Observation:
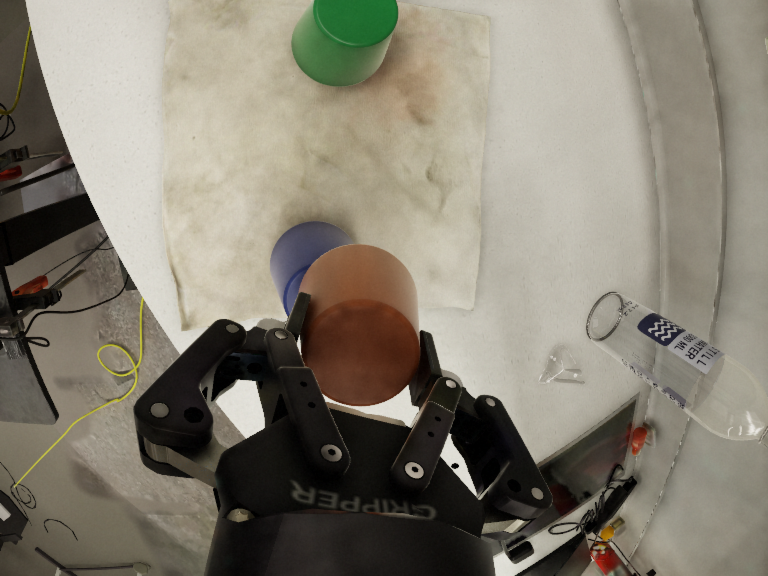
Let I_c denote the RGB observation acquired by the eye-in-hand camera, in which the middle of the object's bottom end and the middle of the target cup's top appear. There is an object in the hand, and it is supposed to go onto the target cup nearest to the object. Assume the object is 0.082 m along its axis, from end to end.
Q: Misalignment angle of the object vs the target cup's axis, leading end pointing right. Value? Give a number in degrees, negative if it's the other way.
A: 7.2
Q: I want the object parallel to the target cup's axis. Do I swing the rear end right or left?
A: Right
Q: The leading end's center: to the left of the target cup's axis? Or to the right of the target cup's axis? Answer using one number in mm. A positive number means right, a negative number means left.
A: 20.9
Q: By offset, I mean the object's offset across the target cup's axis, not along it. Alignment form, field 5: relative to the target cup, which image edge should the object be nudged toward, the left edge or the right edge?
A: Left edge
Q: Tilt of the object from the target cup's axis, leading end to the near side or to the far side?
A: Far side
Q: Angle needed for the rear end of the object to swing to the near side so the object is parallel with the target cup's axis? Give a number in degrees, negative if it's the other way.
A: -8.6
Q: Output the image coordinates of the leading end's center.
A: [357, 303]
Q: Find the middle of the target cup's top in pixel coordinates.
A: [323, 301]
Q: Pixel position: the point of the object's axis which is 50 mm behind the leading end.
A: [359, 331]
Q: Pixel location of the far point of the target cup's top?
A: [335, 333]
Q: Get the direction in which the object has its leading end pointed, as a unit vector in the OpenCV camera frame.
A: [-0.09, -0.26, 0.96]
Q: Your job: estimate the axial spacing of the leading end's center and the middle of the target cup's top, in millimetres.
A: 8.9 mm
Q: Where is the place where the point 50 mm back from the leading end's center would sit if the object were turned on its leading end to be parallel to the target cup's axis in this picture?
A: [375, 339]
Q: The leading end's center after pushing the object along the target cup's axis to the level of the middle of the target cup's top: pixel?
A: [355, 297]
